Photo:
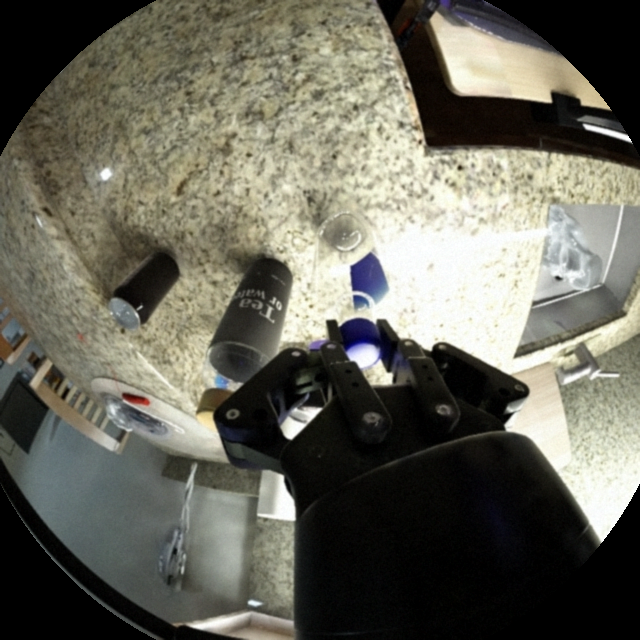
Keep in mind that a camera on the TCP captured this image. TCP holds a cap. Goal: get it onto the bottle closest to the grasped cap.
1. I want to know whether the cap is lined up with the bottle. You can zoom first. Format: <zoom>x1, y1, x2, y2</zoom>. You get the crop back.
<zoom>300, 280, 400, 380</zoom>
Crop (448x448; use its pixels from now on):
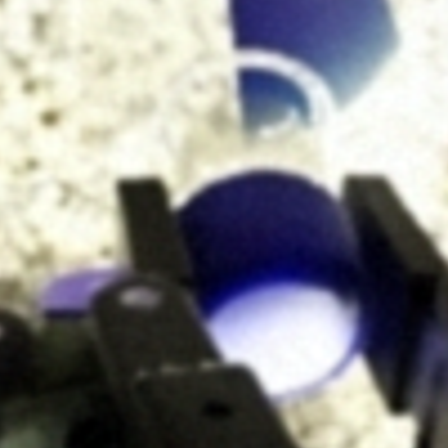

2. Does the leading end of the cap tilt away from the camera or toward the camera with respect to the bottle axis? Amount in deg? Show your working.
Leading end at x=255, y=248
10 mm back along its center line: x=265, y=293
If it were straight, that would be at x=259, y=297
The difference has a component of 3.5 px toward the camera
At about 4.64 px/mm, that's 3.5 / 4.64 = 0.8 mm
Its rear end leans asin(0.8 / 10) = 5° that way, so its leading end points away from the camera
So: Away, 5°

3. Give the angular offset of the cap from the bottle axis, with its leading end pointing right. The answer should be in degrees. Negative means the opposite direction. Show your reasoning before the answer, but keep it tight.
Leading end at x=255, y=248
10 mm back along its center line: x=265, y=293
If it were straight, that would be at x=259, y=297
The difference has a component of 6.5 px right
At about 6.91 px/mm, that's 6.5 / 6.91 = 0.9 mm
Its rear end leans asin(0.9 / 10) = 5° that way, so its leading end points left
So: -5

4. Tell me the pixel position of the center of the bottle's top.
x=252, y=210

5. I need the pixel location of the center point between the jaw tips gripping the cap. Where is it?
x=247, y=235

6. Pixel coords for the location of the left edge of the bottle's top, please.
x=173, y=218

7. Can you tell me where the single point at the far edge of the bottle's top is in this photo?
x=257, y=265

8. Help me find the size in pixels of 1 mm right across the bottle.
6.3

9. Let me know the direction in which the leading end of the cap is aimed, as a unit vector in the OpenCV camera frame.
[-0.04, -0.59, 0.80]

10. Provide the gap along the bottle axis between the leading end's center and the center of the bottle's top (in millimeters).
10.7 mm

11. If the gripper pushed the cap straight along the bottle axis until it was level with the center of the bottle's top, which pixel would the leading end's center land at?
x=250, y=200
